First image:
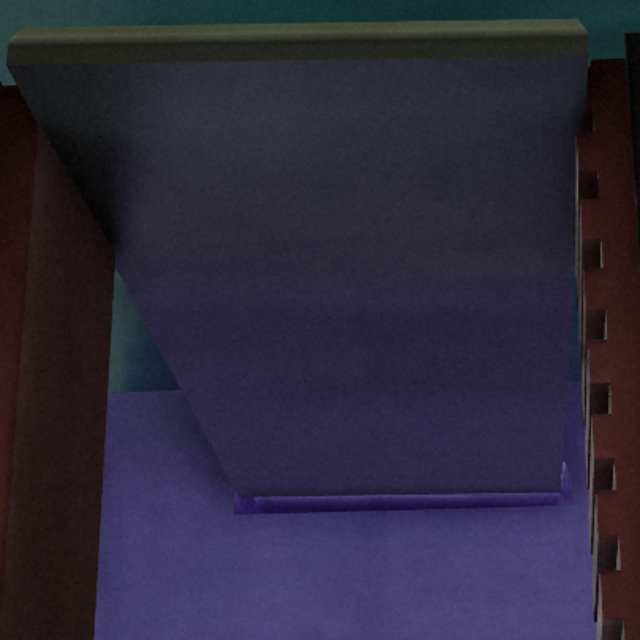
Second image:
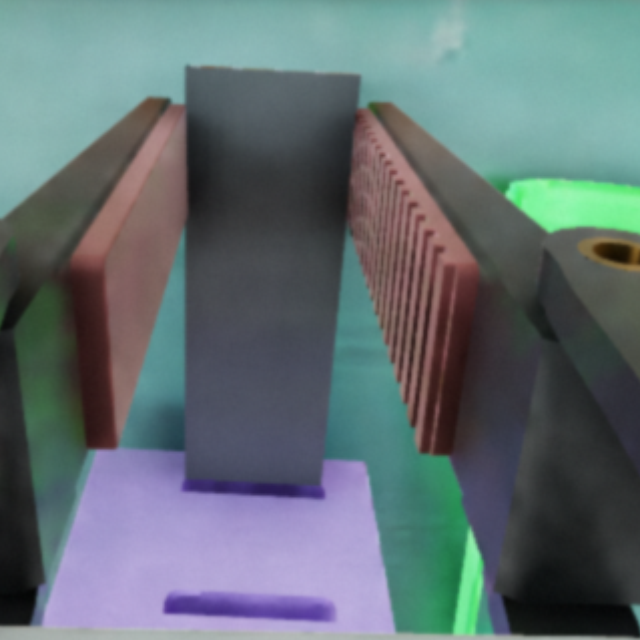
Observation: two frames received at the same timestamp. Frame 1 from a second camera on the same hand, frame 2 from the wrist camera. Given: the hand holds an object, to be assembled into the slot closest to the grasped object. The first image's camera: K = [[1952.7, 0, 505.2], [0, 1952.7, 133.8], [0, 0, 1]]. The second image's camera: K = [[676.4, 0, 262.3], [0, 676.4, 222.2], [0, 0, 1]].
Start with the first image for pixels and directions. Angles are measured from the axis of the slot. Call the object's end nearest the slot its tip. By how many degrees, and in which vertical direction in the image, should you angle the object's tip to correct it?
2° up

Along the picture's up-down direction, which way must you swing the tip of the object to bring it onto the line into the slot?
Upward

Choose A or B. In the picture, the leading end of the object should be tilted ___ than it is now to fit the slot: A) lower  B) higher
B
